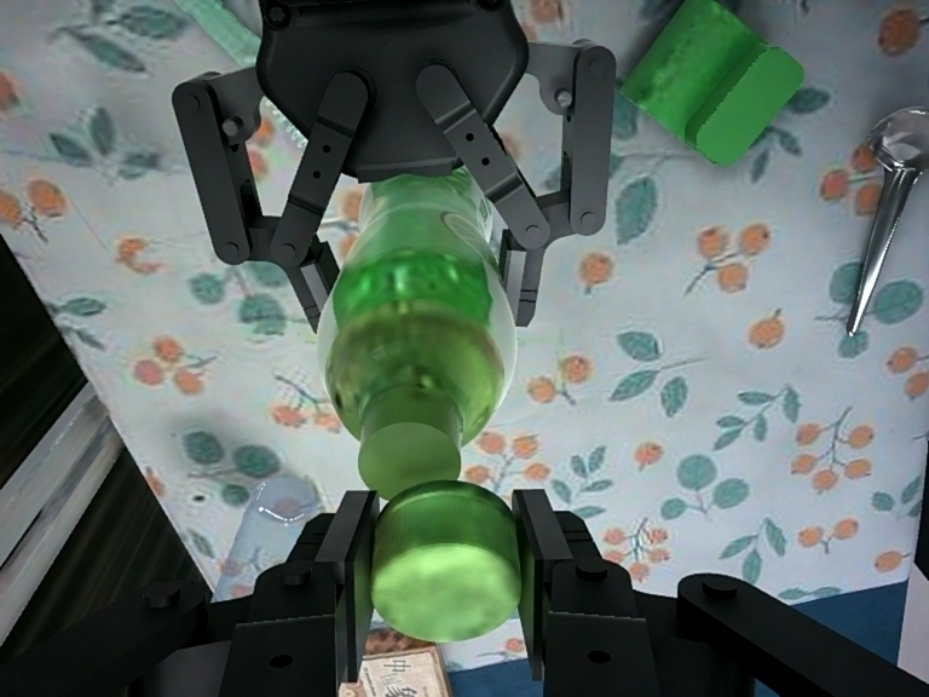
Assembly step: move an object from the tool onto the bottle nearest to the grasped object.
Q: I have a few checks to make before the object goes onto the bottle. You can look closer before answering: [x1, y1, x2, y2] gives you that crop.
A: [300, 360, 560, 620]
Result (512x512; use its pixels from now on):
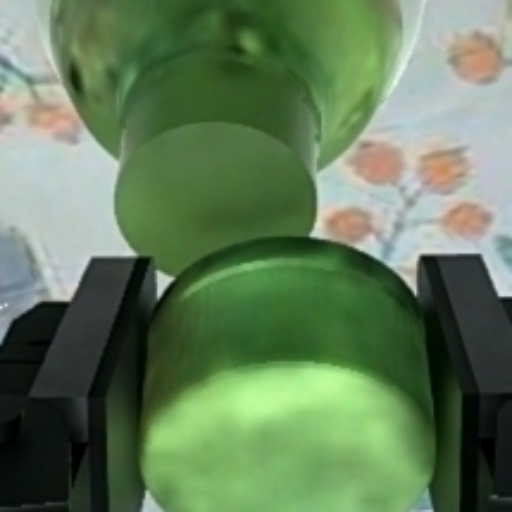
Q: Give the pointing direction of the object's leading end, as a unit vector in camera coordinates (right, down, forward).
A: [-0.02, -0.52, 0.85]
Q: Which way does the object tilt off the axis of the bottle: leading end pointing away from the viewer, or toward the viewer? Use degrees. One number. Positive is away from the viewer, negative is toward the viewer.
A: -3
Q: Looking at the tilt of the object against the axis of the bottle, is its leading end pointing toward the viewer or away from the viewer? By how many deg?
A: toward, 3 deg
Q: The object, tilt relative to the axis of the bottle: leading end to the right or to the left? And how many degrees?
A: 0 deg
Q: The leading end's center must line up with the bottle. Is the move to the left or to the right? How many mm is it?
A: left, 8.9 mm
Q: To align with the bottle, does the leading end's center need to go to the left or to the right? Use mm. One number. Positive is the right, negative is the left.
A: -8.9
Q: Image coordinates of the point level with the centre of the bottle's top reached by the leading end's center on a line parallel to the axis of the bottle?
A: [288, 207]
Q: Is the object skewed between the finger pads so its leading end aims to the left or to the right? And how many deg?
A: 0 deg
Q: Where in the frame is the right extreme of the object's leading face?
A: [426, 342]
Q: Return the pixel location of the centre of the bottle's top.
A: [216, 207]
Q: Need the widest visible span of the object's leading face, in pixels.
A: 278 px
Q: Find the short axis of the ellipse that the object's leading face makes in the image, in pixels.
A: 199 px
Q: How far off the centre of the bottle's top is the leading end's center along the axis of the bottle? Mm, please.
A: 22.8 mm
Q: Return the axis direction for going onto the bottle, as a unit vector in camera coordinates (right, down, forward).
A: [-0.02, -0.48, 0.88]
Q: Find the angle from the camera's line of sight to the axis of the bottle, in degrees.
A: 38 deg
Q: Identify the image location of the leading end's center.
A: [288, 339]
